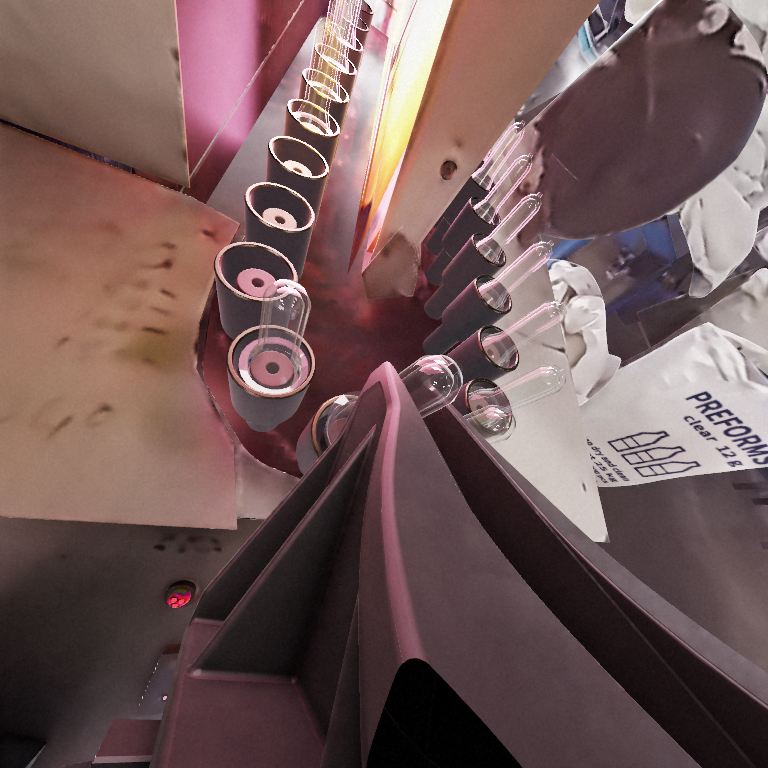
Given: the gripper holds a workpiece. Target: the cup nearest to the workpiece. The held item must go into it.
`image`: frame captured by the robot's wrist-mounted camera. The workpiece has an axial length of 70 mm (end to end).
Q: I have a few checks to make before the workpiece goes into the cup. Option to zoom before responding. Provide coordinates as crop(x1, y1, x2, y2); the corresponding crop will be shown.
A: crop(210, 300, 440, 530)
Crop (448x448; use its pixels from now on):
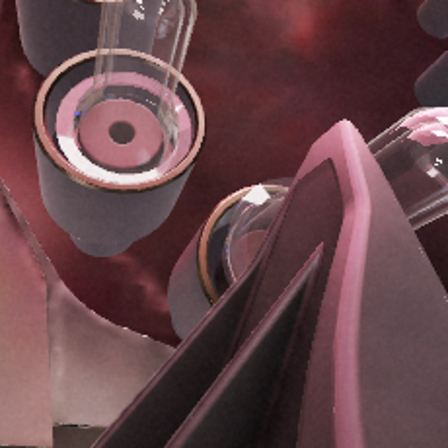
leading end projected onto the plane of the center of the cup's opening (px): [268, 265]
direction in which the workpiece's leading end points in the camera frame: [-0.50, 0.40, 0.77]
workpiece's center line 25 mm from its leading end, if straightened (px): [313, 230]
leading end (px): [273, 260]
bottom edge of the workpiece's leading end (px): [271, 315]
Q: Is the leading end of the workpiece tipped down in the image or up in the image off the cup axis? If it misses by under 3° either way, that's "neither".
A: neither
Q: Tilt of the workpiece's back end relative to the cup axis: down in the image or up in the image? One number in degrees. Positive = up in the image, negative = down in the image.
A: 1
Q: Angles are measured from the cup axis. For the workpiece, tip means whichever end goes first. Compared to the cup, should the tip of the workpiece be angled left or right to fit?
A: Right.
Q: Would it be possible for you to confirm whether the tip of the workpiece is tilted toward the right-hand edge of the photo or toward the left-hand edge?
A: It is tilted toward the left-hand edge.
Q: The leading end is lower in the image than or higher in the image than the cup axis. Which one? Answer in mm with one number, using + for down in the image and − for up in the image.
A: 2.1
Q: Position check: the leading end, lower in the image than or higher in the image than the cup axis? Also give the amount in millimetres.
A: 2.1 mm lower
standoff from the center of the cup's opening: 4.4 mm
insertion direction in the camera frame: [-0.42, 0.39, 0.82]
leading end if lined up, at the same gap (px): [283, 252]
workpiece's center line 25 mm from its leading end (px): [323, 228]
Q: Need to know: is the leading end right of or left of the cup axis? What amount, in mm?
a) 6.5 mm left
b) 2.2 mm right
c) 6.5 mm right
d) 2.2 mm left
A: d
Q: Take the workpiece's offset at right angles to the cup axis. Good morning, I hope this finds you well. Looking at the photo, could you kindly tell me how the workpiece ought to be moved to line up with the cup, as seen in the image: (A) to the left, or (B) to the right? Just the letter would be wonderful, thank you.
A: B
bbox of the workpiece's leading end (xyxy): [222, 210, 320, 315]
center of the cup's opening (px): [277, 257]
